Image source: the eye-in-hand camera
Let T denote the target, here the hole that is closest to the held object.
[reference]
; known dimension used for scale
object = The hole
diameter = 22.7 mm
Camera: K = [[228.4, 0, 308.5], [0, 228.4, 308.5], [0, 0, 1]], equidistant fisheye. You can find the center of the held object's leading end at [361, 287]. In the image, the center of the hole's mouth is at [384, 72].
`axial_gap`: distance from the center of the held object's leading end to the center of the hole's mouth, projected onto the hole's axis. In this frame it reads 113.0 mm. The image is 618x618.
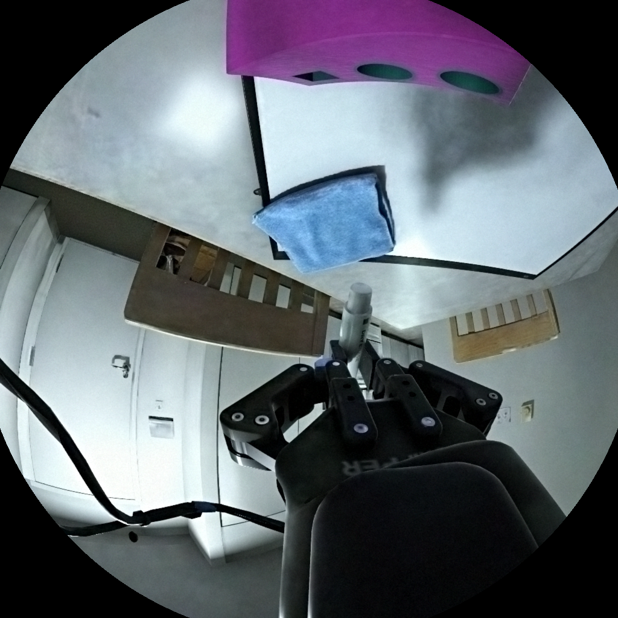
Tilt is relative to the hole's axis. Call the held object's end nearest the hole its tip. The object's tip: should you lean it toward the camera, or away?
toward
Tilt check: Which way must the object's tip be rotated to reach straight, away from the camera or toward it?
The tip must be rotated 6° toward the camera.
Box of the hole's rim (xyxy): [357, 63, 412, 79]
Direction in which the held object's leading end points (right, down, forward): [0.01, -0.80, -0.60]
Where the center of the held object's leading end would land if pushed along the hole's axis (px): [384, 71]
